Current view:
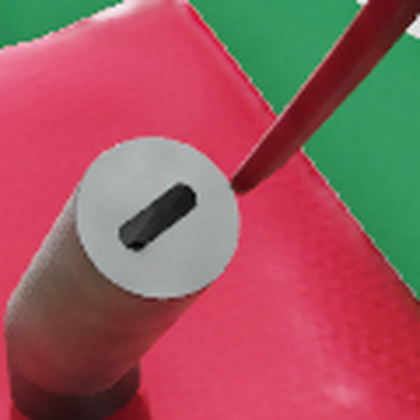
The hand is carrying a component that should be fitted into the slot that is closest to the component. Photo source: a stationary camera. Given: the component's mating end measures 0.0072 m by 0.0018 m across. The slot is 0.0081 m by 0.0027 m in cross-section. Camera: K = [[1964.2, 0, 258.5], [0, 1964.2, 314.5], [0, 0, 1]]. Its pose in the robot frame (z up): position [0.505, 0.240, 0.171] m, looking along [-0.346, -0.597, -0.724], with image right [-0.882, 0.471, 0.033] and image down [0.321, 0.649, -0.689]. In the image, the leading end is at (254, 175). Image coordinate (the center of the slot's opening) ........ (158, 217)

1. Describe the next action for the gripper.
Shift the component 4.2 mm to the left and 1.0 mm toward the top of the picture. Then push it straight in.
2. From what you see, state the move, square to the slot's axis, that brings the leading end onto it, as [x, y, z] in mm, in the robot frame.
[3.5, -2.2, 1.3]
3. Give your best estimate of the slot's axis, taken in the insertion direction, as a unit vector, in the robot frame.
[-0.01, -0.53, -0.85]
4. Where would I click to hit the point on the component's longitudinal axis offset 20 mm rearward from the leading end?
(329, 88)
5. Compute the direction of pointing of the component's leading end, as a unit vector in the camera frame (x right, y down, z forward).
[-0.26, 0.23, 0.94]
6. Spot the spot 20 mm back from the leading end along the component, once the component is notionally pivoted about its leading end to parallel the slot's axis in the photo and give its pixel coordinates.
(330, 87)
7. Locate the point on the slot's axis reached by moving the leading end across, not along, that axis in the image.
(203, 158)
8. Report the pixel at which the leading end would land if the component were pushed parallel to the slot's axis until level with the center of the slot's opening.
(206, 231)
